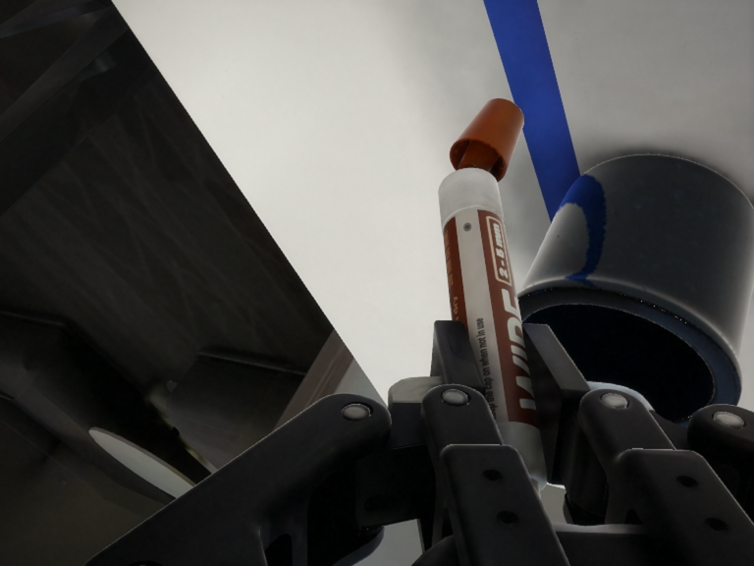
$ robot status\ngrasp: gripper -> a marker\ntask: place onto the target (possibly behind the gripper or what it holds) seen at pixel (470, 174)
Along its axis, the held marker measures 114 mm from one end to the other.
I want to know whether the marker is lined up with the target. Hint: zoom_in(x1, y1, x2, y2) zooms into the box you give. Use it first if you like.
zoom_in(400, 120, 560, 280)
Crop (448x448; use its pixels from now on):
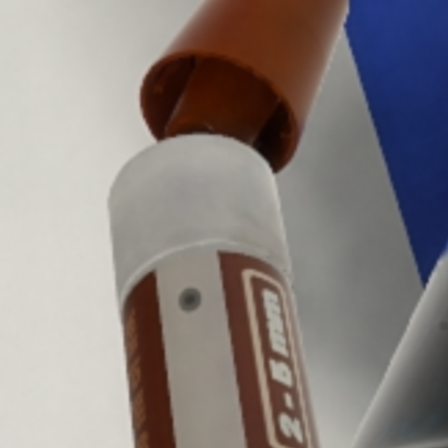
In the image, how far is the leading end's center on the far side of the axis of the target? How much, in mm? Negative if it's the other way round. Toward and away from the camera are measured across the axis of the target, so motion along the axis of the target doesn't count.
-1
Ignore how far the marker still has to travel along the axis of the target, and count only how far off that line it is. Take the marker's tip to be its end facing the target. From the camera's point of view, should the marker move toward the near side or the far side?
Toward the far side.
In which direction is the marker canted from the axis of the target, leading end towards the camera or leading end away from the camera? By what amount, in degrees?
away, 12 degrees
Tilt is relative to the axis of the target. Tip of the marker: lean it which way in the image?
Right
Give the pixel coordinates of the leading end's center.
[191, 196]
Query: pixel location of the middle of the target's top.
[198, 152]
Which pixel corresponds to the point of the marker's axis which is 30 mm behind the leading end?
[221, 409]
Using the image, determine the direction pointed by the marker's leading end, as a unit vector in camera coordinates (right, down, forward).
[-0.01, -0.77, 0.63]
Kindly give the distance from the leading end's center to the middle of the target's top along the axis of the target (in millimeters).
7 mm
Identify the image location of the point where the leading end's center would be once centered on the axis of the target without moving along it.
[174, 194]
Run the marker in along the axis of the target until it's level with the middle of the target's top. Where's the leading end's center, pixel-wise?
[215, 154]
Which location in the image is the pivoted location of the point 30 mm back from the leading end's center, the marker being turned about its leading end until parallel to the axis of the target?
[77, 399]
